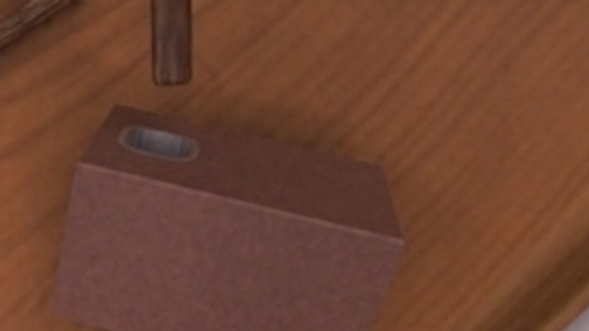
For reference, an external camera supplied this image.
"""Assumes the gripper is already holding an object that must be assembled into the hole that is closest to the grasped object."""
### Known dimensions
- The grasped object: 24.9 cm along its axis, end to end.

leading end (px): (172, 85)
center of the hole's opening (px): (159, 142)
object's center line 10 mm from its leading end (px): (171, 16)
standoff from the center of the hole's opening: 11.0 mm
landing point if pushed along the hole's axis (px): (157, 151)
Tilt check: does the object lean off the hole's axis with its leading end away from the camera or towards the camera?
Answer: towards
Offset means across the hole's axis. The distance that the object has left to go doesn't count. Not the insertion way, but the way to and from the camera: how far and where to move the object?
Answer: 4.5 mm farther from the camera
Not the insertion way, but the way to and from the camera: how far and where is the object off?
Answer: 4.5 mm too close to the camera
